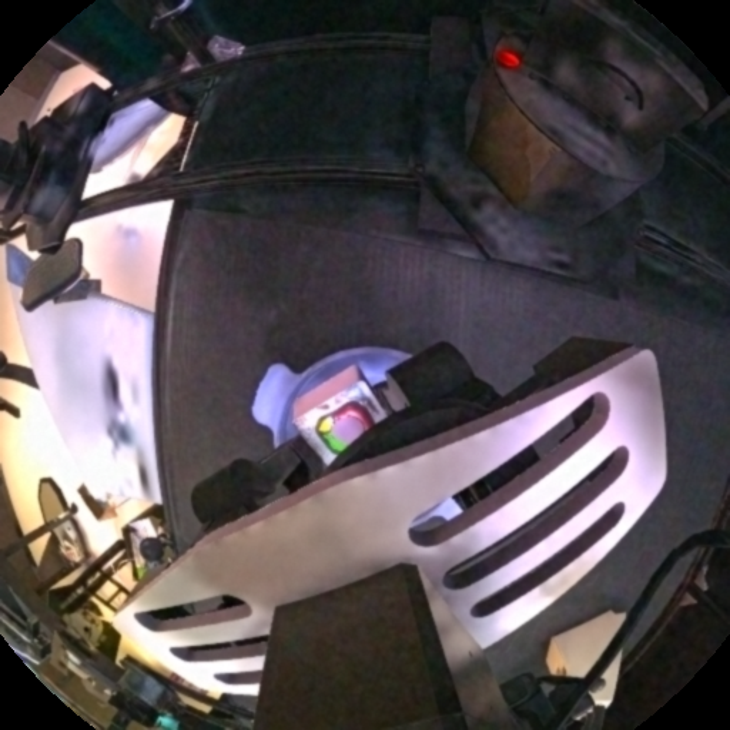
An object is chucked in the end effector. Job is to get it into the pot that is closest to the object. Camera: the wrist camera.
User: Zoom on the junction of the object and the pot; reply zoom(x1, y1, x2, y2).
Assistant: zoom(130, 140, 570, 580)
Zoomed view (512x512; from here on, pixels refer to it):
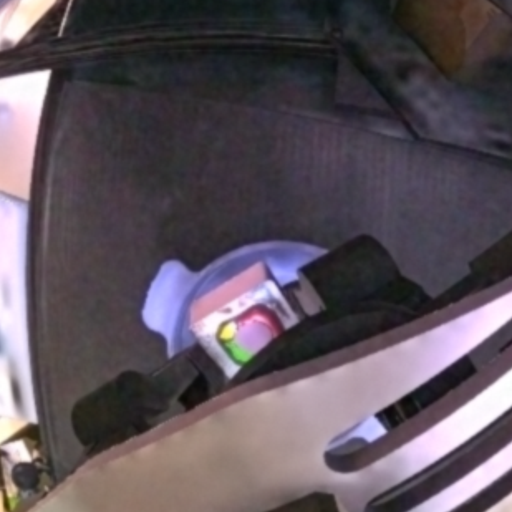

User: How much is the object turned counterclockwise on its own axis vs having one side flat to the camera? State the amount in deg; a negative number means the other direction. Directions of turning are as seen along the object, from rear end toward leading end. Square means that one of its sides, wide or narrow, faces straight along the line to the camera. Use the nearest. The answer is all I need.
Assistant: 20.9

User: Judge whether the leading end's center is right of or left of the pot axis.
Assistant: Left

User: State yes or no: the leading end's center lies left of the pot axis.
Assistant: Yes

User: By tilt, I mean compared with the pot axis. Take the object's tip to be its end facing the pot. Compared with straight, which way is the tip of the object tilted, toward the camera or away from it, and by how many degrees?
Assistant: Toward the camera, 9.9°

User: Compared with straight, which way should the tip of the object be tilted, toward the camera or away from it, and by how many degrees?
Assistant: Away from the camera, 9.9°

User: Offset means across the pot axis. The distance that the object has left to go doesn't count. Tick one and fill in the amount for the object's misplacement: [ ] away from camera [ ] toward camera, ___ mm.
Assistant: Toward camera, 22.0 mm

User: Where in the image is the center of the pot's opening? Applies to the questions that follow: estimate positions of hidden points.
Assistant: [281, 361]

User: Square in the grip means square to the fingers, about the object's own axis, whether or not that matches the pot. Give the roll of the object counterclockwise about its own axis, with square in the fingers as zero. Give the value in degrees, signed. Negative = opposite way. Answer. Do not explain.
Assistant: 1.0

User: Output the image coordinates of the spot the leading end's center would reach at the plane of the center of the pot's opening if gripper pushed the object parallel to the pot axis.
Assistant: [250, 307]

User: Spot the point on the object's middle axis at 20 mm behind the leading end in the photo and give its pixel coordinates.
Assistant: [252, 334]

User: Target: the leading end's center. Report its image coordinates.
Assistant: [247, 312]

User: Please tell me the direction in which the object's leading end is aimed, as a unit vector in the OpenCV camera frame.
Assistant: [-0.16, -0.34, 0.93]

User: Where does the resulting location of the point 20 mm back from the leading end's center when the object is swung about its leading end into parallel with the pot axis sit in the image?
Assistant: [240, 323]

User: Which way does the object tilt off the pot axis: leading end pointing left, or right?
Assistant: Left

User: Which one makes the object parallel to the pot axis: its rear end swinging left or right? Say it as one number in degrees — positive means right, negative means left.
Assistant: -17.7

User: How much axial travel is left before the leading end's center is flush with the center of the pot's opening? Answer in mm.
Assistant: 11.1 mm
